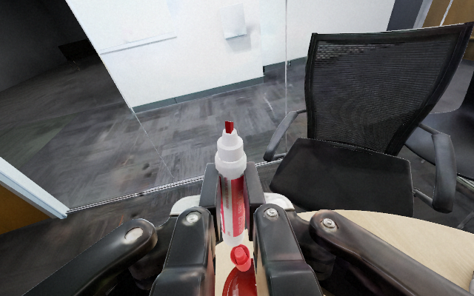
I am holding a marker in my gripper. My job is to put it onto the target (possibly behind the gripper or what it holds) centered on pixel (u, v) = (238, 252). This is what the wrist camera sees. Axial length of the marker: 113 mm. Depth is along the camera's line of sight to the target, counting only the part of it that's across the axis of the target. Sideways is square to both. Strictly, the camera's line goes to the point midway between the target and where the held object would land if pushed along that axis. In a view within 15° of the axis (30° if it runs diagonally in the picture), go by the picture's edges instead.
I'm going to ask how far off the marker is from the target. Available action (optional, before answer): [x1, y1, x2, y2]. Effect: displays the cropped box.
[190, 190, 290, 290]
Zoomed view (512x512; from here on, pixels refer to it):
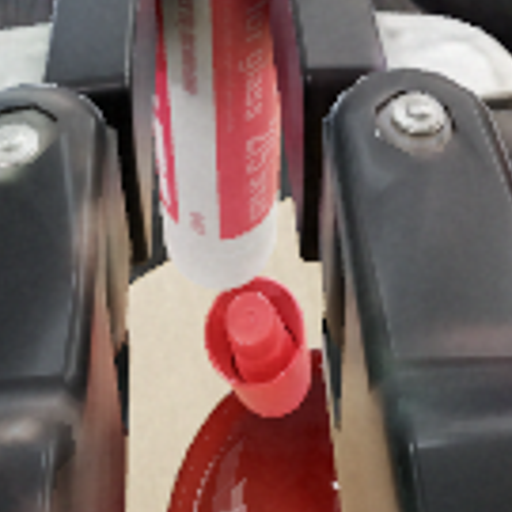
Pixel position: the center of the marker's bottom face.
[220, 234]
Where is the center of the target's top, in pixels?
[248, 317]
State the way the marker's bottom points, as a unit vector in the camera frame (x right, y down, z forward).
[0.01, 0.77, 0.64]
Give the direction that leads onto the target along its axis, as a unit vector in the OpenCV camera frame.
[0.18, 0.76, 0.63]
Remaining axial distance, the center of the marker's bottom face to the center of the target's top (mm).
26 mm
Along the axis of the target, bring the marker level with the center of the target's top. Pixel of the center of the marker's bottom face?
[247, 299]
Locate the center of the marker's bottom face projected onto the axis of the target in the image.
[221, 253]
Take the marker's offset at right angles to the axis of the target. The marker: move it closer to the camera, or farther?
Closer
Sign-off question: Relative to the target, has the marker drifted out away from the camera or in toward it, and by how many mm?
Out away from the camera, 3 mm
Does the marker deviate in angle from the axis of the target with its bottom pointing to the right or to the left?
Left
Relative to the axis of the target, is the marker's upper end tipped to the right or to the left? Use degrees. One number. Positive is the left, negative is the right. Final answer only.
-9
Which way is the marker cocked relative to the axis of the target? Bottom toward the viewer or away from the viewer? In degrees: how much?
Away, 4°
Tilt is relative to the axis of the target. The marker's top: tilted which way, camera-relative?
Toward the camera.
